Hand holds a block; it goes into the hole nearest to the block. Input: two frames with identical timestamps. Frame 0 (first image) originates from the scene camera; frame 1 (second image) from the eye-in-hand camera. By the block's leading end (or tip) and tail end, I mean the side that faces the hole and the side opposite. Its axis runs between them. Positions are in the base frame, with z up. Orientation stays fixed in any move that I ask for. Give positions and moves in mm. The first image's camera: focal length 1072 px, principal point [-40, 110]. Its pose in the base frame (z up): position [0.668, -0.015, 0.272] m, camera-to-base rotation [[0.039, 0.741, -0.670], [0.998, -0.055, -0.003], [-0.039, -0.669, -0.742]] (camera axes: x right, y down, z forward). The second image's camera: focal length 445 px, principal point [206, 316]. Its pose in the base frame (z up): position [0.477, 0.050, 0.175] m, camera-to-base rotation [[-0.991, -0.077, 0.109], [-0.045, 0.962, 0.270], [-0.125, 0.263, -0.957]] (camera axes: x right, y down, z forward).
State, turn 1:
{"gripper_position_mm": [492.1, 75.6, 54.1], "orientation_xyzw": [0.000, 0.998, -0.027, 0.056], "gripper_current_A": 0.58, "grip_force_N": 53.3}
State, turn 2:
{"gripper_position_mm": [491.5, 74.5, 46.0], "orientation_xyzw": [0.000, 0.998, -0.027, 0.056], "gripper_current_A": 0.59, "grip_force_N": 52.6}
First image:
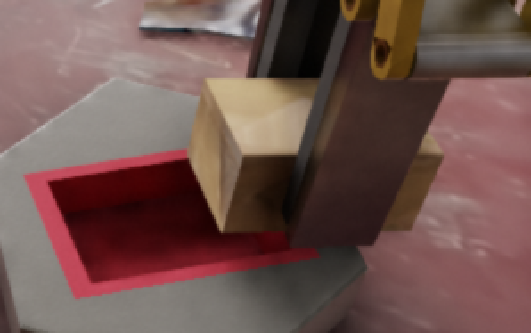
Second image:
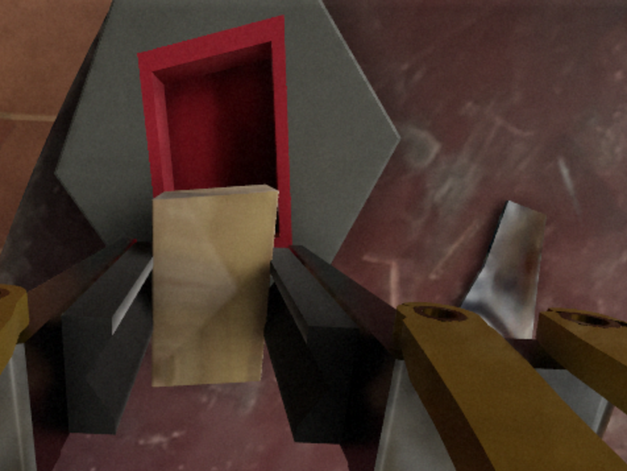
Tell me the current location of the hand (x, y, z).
[491.5, 74.5, 46.0]

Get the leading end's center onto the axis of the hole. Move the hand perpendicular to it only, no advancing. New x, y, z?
[491.8, 40.2, 46.0]

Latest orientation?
[0.000, 0.998, -0.027, 0.056]

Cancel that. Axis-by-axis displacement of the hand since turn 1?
[-0.6, -1.1, -8.1]

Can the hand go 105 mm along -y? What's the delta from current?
[0.0, -105.0, 0.0]
